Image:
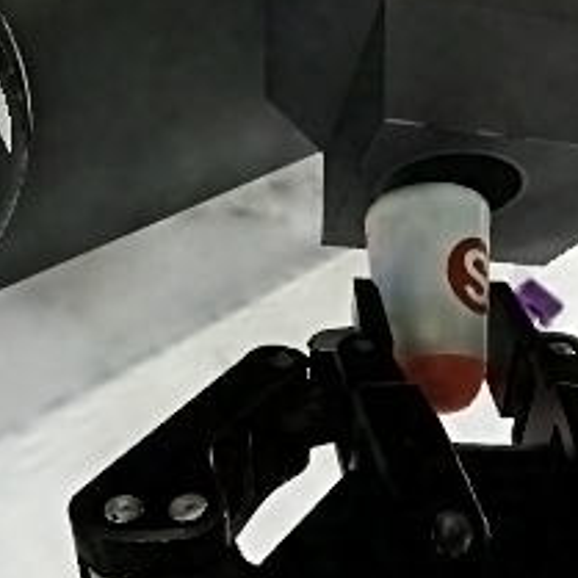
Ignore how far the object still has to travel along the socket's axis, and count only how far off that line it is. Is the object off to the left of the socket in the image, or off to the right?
It's off to the left.

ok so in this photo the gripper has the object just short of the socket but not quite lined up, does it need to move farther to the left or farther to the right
farther to the right

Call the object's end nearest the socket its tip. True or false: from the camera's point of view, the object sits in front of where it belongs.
False

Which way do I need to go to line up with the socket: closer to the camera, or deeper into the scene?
Closer to the camera.
